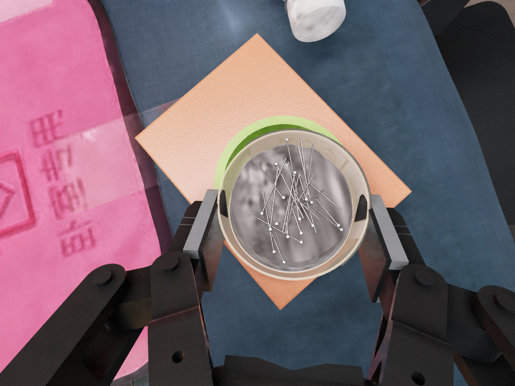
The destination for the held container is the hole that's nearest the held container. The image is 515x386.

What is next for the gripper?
Tilt the held container's tail end 3.4° toward the bottom of the picture, pivoting on its bottom. Shift the held container 2.4 mm to the left and 13.7 mm toward the top of the picture. Then push it straight in.
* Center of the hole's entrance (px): [283, 183]
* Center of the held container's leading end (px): [289, 209]
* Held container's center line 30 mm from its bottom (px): [292, 199]
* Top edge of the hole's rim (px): [283, 123]
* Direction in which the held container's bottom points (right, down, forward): [0.08, 0.17, 0.98]

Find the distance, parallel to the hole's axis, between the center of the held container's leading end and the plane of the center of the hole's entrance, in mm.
Unclear when looking along the axis: roughly 3 to 18 mm. A side view would settle it.
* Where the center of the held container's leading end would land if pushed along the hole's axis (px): [288, 210]
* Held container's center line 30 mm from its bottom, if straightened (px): [294, 204]
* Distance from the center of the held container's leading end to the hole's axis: 13.9 mm
